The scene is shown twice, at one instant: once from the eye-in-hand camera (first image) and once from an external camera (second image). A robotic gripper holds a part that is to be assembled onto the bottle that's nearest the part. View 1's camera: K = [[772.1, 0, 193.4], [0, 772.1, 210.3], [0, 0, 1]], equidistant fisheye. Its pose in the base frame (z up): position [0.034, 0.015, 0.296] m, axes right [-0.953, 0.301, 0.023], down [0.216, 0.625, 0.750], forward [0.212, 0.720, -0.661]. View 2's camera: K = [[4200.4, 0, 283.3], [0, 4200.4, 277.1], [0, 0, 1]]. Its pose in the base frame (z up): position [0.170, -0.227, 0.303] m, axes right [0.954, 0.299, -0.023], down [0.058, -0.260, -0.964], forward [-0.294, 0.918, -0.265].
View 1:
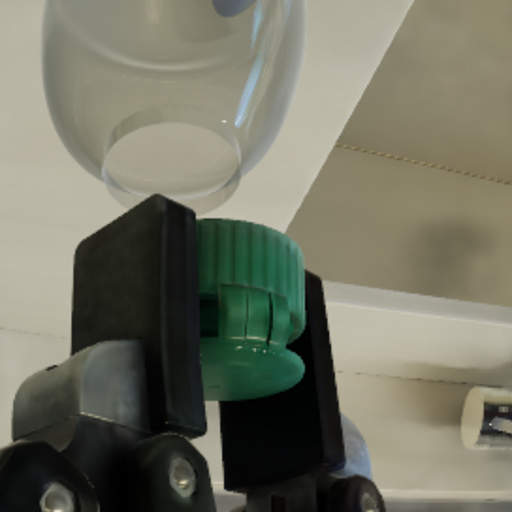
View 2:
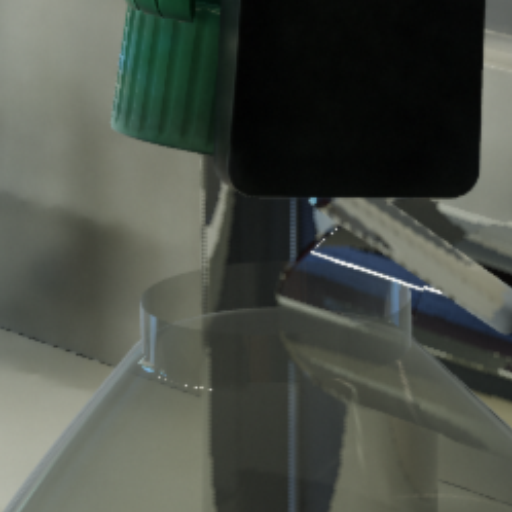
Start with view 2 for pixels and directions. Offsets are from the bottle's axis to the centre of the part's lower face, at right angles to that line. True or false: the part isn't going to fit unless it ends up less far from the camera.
True
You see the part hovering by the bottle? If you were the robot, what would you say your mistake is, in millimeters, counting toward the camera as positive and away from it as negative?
-13.0 mm
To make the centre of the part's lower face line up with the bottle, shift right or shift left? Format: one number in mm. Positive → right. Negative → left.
-0.5
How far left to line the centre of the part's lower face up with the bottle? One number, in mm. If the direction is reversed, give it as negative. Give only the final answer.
+0.5
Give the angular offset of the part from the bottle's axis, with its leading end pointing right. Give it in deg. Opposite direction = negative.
-9
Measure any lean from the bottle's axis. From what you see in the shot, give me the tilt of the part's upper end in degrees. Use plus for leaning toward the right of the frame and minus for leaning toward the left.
9°
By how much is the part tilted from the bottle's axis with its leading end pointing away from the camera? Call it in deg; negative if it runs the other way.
-8
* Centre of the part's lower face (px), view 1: x=215, y=260
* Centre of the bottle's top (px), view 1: x=171, y=156
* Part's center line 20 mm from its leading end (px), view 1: x=214, y=373
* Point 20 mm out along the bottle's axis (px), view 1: x=172, y=248
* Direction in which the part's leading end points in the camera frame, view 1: [0.02, -0.87, 0.50]
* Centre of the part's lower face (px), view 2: x=277, y=148
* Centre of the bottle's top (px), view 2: x=276, y=344
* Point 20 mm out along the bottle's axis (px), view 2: x=271, y=117
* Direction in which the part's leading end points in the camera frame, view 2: [-0.13, 0.98, 0.13]
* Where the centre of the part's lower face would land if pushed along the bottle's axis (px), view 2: x=281, y=303
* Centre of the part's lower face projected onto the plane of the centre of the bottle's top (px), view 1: x=212, y=198
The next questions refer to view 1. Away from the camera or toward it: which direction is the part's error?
Away from the camera.
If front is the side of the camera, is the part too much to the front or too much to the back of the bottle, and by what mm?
Too much to the back, 11.0 mm.
